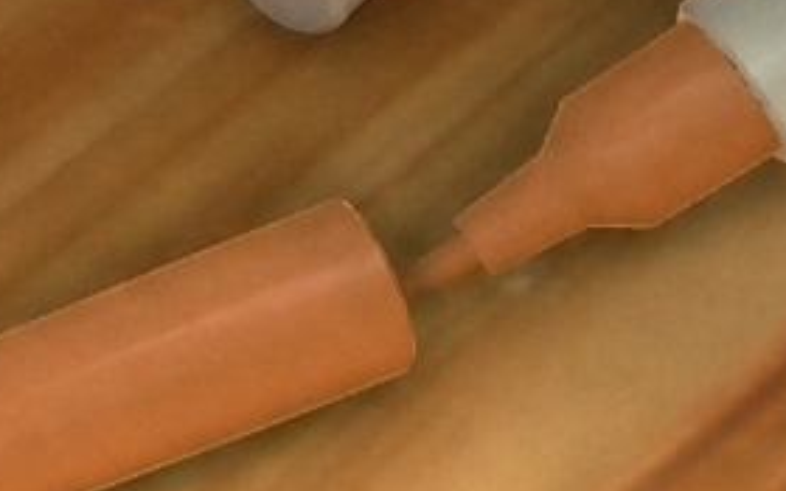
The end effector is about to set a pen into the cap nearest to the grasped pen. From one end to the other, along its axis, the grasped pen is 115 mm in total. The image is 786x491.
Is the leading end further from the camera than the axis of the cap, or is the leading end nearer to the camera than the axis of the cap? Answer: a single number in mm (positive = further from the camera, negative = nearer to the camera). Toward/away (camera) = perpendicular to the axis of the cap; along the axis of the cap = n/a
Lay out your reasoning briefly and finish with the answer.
Leading end at (406, 289), cap at (373, 284)
Gap along the axis ≈ 2.4 mm
Pushed straight in, it lands at (372, 302)
Its miss has a component of 7.5 px further from the camera
Scale that way ≈ 3.94 px/mm
Offset = 7.5 / 3.94 = 1.9 mm
=> 1.9
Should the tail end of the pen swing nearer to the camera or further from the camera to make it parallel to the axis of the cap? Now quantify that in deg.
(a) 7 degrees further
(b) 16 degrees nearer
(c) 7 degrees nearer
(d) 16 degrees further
d
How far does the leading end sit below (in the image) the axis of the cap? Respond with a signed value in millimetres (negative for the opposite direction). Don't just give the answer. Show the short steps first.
Leading end at (406, 289), cap at (373, 284)
Gap along the axis ≈ 2.4 mm
Pushed straight in, it lands at (372, 302)
Its miss has a component of 17.0 px toward the bottom of the picture
Scale that way ≈ 15.09 px/mm
Offset = 17.0 / 15.09 = 1.1 mm
=> 1.1
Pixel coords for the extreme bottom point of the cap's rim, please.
(405, 360)
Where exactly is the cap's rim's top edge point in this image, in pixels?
(340, 208)
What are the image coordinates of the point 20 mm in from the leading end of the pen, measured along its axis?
(675, 120)
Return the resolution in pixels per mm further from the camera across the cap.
4.0
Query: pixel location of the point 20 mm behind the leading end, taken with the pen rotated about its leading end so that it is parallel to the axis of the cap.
(683, 179)
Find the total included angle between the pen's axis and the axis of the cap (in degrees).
19 degrees
